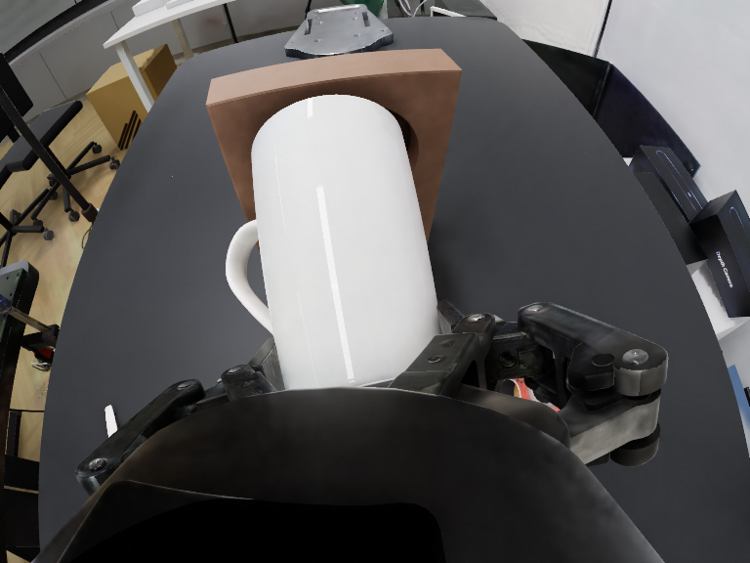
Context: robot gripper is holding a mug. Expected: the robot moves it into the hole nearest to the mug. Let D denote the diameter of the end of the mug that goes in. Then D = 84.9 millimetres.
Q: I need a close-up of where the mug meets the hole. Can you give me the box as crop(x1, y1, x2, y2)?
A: crop(40, 0, 500, 460)
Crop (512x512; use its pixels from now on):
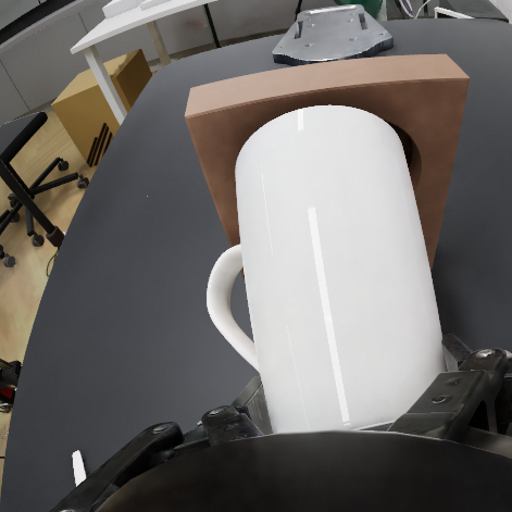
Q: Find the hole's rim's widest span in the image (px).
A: 155 px
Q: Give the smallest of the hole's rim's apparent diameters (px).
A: 115 px
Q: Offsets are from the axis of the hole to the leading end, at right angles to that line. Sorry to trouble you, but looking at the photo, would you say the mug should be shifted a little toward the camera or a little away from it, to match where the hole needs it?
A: away
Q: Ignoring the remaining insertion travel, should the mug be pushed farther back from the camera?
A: Yes.
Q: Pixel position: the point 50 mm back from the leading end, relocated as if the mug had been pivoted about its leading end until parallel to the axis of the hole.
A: [339, 239]
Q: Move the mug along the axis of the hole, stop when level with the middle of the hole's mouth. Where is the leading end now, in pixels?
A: [317, 158]
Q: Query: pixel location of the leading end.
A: [320, 168]
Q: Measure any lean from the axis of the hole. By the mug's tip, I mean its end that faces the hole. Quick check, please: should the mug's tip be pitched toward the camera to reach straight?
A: No
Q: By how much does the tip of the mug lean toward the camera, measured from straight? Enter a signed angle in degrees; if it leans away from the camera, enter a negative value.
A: 10°
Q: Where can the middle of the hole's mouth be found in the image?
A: [347, 182]
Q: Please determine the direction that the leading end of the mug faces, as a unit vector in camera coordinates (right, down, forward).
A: [-0.18, -0.92, 0.34]
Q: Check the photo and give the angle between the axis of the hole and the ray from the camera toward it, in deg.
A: 41 deg
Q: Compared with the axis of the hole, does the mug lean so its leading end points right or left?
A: Right
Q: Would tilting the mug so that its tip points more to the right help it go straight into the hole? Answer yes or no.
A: no
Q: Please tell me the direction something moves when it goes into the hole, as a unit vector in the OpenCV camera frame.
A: [-0.25, -0.83, 0.50]
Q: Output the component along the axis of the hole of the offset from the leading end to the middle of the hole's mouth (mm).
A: 8.4 mm
